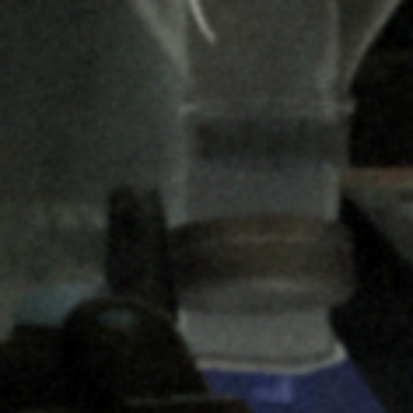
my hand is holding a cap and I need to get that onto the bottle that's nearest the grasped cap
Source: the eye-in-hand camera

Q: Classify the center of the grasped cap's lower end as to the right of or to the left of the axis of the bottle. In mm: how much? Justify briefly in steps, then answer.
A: Leading end at (254, 234), bottle at (264, 165)
Gap along the axis ≈ 10.8 mm
Pushed straight on, it lands at (253, 157)
Its miss has a component of 11.4 px to the left
Scale that way ≈ 7.03 px/mm
Offset = 11.4 / 7.03 = 1.6 mm
Answer: Left, 1.6 mm

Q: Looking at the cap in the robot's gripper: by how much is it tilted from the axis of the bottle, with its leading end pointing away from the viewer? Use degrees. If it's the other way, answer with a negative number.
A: 9

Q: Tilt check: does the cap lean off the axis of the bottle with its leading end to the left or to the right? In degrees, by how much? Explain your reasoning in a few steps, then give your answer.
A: Leading end at (254, 234)
10 mm back along its center line: (258, 306)
If it were straight, that would be at (254, 307)
The difference has a component of 4.0 px to the right
At about 7.39 px/mm, that's 4.0 / 7.39 = 0.5 mm
Its rear end leans asin(0.5 / 10) = 3° that way, so its leading end points to the left
Answer: Left, 3°

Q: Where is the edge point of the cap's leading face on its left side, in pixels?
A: (159, 238)

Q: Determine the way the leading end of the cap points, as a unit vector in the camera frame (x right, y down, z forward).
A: [-0.01, -0.96, 0.29]
